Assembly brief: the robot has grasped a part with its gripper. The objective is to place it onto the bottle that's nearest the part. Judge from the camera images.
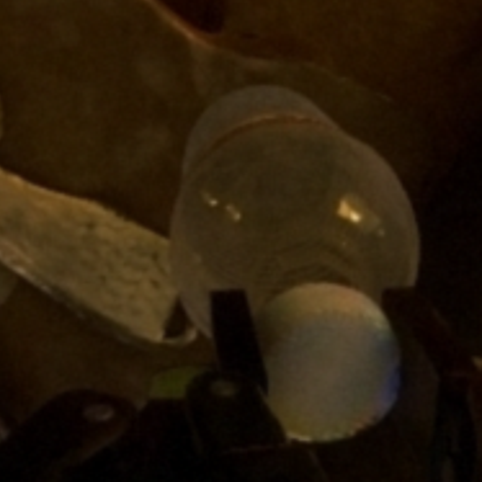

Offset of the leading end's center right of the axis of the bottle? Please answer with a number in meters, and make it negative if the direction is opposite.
-0.0019
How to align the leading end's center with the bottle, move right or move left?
Right
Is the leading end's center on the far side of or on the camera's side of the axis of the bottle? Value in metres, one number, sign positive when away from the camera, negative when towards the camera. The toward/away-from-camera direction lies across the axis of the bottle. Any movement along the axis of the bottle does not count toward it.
0.0007
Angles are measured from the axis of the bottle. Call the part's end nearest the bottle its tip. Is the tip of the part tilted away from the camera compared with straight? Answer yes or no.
no
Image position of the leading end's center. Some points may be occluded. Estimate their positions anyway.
[316, 350]
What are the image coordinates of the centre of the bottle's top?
[312, 308]
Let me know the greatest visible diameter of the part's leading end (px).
153 px
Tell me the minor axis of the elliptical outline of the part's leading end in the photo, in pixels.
129 px
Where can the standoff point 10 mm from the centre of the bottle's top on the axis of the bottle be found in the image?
[318, 325]
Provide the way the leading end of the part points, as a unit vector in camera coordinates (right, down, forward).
[0.00, -0.40, 0.92]
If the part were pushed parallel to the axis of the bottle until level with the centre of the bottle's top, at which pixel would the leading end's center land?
[304, 314]
